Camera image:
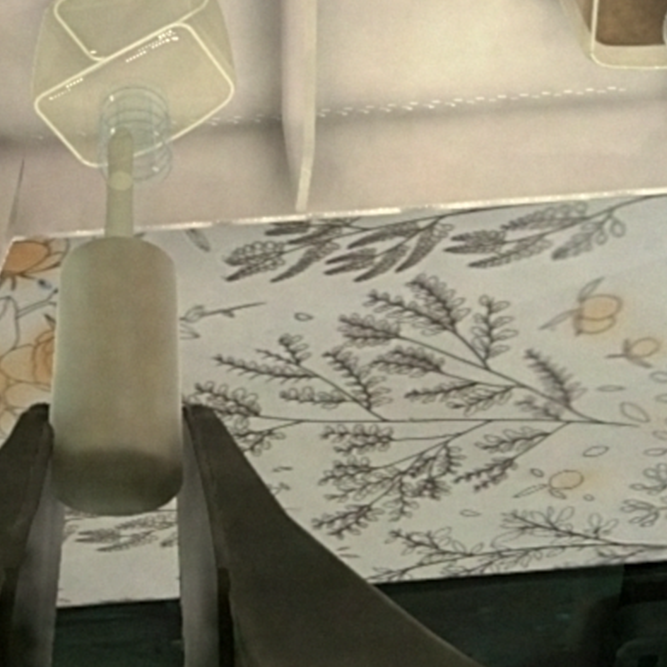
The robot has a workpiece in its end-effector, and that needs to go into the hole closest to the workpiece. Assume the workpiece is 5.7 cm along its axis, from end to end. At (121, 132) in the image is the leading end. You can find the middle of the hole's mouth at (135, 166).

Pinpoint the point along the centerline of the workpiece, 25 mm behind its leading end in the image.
(118, 262)

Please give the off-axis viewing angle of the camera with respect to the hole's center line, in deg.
41°

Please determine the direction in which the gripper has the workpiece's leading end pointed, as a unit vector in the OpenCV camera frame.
[0.01, -0.69, 0.73]

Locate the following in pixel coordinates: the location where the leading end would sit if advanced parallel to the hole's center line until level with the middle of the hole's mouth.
(121, 130)

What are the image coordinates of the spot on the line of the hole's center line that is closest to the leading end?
(135, 168)

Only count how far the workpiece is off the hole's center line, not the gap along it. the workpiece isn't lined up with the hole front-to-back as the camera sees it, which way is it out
forward, toward the camera

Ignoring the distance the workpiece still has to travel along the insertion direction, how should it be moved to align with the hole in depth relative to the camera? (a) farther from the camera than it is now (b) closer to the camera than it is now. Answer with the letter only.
a

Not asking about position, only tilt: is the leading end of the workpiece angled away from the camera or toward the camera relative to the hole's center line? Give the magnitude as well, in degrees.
toward, 4°

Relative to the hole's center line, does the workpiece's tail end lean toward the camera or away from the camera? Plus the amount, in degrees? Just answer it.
away, 4°

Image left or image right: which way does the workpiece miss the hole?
Image left

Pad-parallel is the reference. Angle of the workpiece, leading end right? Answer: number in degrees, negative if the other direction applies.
0

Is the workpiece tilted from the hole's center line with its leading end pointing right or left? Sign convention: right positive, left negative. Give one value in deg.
1

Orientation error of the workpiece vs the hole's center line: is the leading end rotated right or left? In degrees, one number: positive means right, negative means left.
1
